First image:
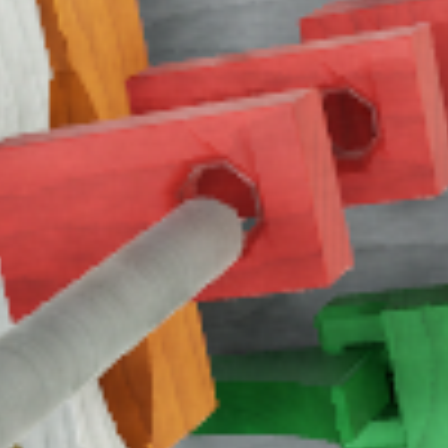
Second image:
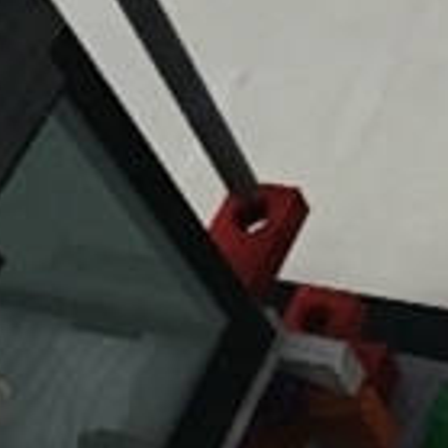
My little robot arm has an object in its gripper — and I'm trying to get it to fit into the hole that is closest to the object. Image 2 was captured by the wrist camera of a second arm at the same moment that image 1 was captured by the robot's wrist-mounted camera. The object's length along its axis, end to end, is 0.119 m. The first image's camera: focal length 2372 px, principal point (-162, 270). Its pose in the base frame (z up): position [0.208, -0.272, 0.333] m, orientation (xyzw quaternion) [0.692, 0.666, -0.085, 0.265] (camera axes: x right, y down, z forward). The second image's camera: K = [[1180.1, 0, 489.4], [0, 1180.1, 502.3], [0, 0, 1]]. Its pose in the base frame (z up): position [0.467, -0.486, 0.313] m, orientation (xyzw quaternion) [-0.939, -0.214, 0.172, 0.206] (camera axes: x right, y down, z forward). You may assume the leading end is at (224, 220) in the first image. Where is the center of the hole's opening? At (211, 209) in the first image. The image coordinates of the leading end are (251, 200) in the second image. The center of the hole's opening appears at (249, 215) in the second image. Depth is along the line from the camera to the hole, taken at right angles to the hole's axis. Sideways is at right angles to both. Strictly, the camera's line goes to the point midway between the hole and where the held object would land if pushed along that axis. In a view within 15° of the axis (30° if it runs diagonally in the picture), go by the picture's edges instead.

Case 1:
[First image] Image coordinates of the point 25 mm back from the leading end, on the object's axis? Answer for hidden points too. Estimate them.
(141, 285)

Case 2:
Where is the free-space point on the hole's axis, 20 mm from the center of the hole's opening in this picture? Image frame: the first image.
(143, 255)

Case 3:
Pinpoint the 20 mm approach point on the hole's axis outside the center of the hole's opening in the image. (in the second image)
(215, 160)

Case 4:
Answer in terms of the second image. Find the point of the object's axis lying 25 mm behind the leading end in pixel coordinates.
(210, 128)

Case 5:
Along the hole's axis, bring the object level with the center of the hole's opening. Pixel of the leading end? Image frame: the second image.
(255, 208)

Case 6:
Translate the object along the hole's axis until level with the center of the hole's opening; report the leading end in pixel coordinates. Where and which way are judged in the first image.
(233, 214)

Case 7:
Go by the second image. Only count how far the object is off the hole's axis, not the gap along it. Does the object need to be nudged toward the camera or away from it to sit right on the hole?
Toward it

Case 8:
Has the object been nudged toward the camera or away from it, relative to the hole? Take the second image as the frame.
Away from it

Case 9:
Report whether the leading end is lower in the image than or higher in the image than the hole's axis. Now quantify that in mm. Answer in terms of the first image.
0.2 mm lower
